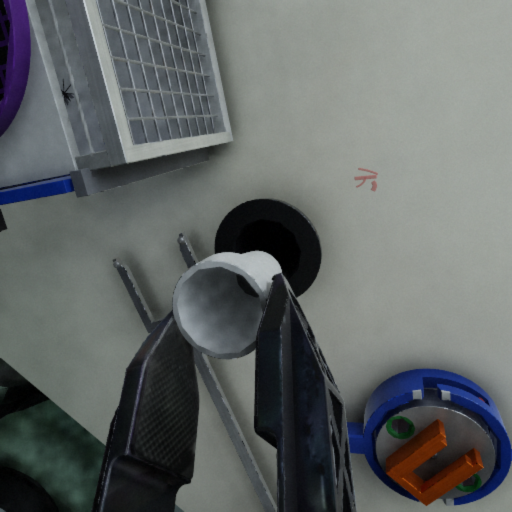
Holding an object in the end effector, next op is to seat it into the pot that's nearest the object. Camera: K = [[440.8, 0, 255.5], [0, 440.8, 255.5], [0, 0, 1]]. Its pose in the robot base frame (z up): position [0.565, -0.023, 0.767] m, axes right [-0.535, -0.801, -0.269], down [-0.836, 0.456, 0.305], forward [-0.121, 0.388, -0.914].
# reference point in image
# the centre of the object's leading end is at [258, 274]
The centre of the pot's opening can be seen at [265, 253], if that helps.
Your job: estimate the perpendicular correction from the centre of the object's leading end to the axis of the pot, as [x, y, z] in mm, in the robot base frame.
[3.0, 1.1, 0.0]
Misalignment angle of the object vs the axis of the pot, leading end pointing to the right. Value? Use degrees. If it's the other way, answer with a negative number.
1
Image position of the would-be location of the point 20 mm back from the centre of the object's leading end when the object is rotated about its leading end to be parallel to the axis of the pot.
[244, 293]
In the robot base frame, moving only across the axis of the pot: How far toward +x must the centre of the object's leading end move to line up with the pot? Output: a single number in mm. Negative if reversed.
3
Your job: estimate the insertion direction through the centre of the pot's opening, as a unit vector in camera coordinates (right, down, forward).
[0.27, -0.30, 0.91]
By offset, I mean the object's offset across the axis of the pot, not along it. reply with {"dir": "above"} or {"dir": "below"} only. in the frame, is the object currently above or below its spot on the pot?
{"dir": "below"}
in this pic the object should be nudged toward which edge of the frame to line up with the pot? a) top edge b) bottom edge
a
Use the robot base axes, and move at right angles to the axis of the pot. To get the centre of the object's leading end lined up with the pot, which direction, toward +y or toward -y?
+y
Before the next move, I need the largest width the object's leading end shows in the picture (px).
50 px
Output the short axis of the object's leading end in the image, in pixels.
46 px
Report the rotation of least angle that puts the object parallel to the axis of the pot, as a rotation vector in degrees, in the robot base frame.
[-2, -5, 0]
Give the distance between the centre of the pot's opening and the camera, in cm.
20.0 cm
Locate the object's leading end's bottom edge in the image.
[258, 298]
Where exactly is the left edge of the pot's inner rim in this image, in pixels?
[233, 250]
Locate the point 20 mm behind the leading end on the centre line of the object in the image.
[243, 288]
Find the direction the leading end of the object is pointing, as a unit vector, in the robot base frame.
[-0.08, 0.03, -1.00]
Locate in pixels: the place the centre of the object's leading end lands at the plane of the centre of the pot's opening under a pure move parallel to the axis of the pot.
[271, 257]
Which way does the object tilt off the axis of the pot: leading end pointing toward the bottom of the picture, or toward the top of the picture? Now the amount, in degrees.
Down, 5°
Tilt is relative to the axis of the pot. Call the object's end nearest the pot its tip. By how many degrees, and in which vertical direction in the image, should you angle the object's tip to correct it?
5° up
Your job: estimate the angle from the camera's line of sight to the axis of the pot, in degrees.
23°
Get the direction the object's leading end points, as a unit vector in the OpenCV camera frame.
[0.29, -0.22, 0.93]
